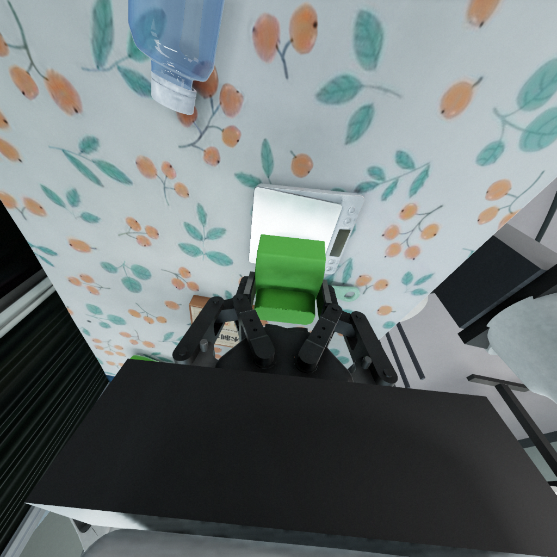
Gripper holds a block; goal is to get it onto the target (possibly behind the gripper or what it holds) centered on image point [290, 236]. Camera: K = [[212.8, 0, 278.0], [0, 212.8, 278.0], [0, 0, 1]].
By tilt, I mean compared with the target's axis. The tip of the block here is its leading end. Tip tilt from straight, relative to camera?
12° toward the camera.
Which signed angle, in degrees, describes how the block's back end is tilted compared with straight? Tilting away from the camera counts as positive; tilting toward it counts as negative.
+12°
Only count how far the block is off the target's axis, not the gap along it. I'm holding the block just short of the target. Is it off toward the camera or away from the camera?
It's off away from the camera.
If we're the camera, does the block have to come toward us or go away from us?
toward us
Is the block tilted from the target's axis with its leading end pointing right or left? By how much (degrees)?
Right, 2°
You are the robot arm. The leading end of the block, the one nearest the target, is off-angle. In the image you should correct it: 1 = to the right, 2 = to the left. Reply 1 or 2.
2
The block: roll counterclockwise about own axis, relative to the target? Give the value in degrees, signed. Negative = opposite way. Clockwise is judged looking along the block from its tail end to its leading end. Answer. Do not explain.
4
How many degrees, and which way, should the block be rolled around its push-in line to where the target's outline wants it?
4° clockwise.
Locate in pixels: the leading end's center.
(289, 259)
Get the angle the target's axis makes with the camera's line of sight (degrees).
29°
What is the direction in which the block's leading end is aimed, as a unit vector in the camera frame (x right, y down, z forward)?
[0.09, -0.79, 0.60]
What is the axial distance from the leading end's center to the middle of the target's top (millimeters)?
40.6 mm
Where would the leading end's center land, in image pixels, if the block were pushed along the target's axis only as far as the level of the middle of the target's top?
(290, 239)
